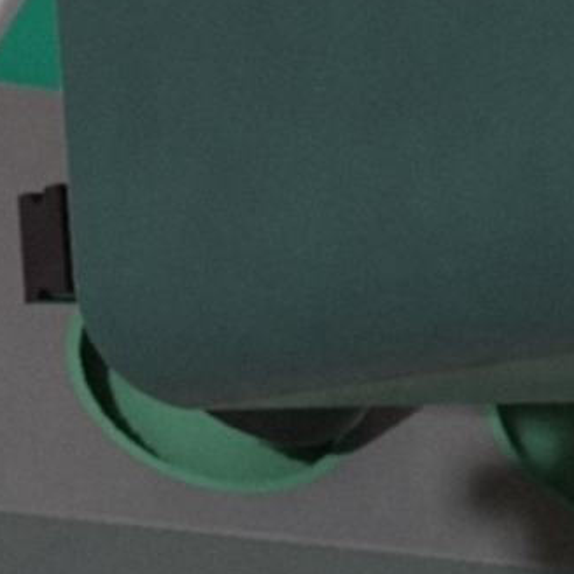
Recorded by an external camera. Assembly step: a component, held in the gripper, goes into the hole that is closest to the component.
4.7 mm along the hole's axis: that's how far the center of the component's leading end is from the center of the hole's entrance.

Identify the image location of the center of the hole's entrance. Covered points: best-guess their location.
(217, 370)
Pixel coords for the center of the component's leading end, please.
(253, 362)
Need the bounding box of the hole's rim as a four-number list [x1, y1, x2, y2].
[78, 265, 353, 481]
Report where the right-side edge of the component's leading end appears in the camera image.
(361, 417)
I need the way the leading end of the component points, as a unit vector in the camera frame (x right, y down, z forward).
[-0.40, 0.69, 0.60]
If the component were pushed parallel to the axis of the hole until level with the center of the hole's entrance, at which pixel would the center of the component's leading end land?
(241, 392)
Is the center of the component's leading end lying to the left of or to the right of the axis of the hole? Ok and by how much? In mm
3 mm right
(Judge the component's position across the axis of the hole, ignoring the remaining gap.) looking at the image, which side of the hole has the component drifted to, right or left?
right
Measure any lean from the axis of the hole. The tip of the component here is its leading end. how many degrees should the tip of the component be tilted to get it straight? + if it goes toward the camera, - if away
-10°
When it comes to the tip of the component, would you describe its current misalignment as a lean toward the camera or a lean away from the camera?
Toward
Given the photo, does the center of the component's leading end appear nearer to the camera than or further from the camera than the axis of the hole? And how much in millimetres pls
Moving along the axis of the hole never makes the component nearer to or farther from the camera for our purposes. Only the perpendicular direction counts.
2 mm nearer
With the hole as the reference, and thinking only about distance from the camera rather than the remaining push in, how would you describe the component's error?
Closer to the camera than the target
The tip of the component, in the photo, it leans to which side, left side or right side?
left
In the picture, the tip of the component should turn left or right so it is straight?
right
